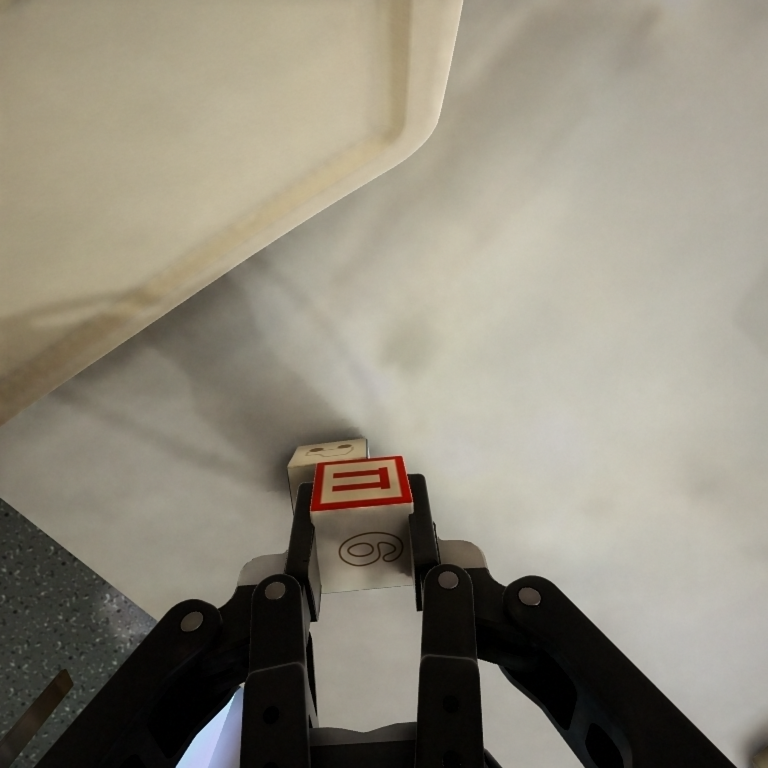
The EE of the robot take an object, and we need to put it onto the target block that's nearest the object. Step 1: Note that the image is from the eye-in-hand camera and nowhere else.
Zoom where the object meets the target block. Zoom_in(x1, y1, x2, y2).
zoom_in(250, 360, 480, 590)
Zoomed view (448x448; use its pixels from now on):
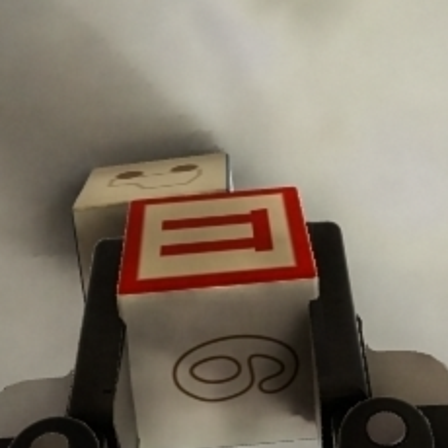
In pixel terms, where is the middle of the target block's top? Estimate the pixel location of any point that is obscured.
(159, 275)
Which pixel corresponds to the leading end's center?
(219, 265)
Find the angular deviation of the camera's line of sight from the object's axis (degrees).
31 deg
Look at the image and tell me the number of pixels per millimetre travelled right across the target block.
5.3
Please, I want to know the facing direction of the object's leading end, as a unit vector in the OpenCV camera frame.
[-0.07, -0.31, 0.95]
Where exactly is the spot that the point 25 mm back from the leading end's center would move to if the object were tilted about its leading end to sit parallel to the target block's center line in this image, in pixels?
(218, 322)
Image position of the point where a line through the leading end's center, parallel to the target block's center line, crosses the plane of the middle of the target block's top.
(219, 253)
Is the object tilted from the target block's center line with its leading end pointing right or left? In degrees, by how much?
Left, 3 deg
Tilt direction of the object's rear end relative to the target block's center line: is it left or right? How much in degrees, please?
Right, 3 deg
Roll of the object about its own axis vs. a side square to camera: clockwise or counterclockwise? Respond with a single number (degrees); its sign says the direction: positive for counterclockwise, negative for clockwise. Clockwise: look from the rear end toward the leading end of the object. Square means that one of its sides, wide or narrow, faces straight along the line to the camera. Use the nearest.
+2
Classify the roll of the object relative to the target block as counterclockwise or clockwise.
Clockwise
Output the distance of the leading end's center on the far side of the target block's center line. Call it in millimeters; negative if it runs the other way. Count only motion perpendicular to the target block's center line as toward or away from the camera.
-5
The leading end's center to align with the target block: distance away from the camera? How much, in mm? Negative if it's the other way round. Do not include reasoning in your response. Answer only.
+5
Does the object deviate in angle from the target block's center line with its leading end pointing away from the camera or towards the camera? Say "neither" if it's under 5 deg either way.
Towards
